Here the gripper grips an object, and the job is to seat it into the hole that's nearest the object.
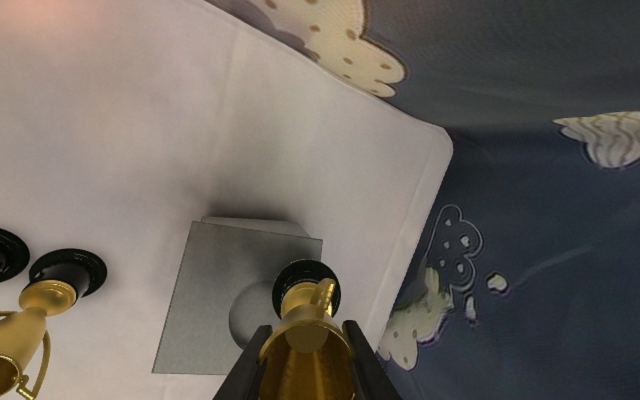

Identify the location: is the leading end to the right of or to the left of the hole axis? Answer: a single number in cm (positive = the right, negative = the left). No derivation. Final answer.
2.67
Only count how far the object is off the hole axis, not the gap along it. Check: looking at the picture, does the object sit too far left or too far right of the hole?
Too far right
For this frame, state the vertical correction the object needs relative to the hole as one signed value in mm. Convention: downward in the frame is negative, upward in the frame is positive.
-17.1 mm
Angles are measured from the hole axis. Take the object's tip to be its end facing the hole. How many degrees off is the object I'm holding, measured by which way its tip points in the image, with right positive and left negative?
10°
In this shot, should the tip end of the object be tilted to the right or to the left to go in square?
It should be tilted to the left.
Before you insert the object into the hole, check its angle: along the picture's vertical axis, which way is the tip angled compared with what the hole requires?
Up
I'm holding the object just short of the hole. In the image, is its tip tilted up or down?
Up
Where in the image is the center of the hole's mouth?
(265, 315)
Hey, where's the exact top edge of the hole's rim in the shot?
(267, 278)
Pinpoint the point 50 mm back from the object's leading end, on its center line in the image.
(306, 320)
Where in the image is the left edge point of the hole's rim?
(228, 317)
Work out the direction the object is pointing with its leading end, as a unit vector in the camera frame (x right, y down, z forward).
[-0.06, 0.14, 0.99]
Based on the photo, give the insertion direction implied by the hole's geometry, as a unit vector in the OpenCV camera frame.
[-0.23, 0.24, 0.94]
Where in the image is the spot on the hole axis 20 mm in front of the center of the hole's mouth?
(266, 322)
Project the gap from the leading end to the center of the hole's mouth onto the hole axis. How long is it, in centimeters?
Can't tell exactly when looking along the axis: probably 0.80 to 2.90 cm. A look from the side would help.
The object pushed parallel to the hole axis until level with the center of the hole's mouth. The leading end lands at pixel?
(301, 290)
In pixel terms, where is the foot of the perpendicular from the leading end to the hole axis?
(266, 323)
